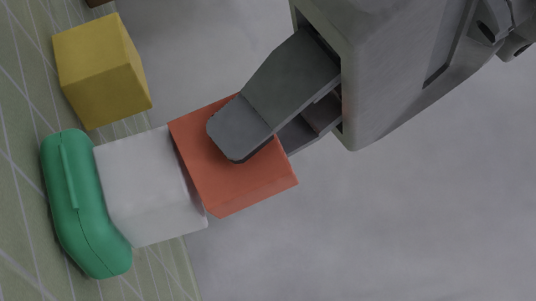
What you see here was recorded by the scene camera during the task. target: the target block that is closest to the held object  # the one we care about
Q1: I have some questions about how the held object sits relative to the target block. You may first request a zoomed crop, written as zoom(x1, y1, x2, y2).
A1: zoom(140, 110, 320, 290)
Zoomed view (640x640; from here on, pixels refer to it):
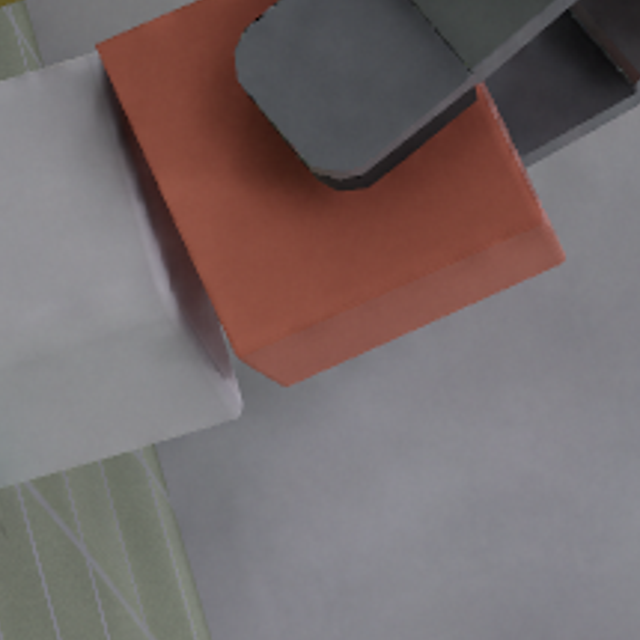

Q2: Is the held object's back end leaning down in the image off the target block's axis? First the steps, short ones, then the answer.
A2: Leading end at (189, 223)
30 mm back along its center line: (449, 101)
If it were straight, that would be at (459, 124)
The difference has a component of 25.9 px up in the image
At about 9.61 px/mm, that's 25.9 / 9.61 = 2.7 mm
Its back end leans asin(2.7 / 30) = 5° that way, so its leading end points down in the image
Answer: no

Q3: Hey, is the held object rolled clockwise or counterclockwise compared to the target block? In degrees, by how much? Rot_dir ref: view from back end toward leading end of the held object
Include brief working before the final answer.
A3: Across its leading end, its midline runs from (121, 72) to (258, 376)
Matched to the target block, that would run from (133, 89) to (248, 362)
So it's rolled about 18° counterclockwise
Answer: 18° counterclockwise

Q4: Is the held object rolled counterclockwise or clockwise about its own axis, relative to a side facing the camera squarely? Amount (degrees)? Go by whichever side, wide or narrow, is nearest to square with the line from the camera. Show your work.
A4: Across its leading end, its midline runs from (121, 72) to (258, 376)
Square to the camera, that would run from (117, 69) to (261, 377)
So it's rolled about 11° clockwise
Answer: 11° clockwise

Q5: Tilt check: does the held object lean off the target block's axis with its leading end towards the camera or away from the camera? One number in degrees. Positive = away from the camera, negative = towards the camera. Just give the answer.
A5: -2

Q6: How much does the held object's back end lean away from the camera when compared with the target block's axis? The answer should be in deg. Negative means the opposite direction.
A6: 2
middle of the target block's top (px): (174, 231)
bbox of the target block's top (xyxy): [94, 31, 253, 426]
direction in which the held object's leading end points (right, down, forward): [-0.90, 0.43, 0.00]
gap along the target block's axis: 1.9 mm
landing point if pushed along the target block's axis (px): (172, 229)
